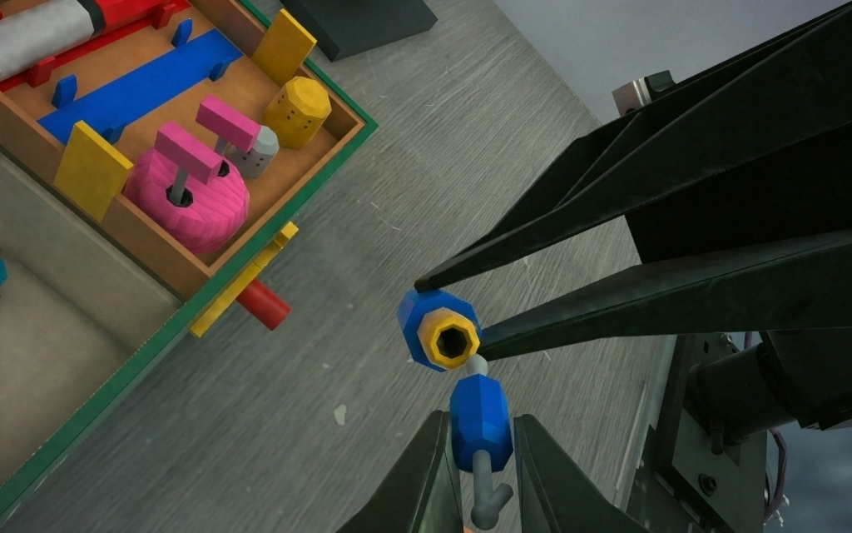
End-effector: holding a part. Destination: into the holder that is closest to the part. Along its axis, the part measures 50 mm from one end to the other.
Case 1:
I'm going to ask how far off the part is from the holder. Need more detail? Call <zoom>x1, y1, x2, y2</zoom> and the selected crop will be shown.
<zoom>400, 300, 540, 440</zoom>
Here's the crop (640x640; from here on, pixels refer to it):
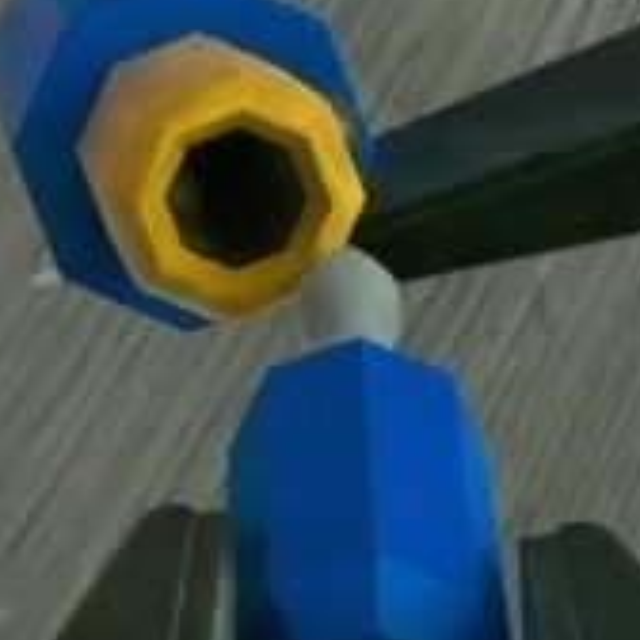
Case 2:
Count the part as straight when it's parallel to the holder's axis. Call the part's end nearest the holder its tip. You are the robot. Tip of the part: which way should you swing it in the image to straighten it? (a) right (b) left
b
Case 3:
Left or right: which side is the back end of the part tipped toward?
Left
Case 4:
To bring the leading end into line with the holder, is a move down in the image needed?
No
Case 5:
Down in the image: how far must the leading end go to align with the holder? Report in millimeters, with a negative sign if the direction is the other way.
-2.5
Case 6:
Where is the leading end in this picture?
[344, 262]
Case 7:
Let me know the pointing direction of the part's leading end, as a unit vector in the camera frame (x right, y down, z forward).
[0.05, -0.28, 0.96]
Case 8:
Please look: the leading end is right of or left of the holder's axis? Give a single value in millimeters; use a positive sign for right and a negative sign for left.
+4.4
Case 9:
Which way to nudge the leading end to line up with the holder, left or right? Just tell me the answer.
Left
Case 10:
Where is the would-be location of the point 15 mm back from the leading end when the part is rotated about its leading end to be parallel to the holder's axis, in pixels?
[401, 337]
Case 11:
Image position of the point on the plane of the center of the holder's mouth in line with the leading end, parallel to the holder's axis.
[340, 256]
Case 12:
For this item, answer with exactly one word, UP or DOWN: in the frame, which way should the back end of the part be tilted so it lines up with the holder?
UP
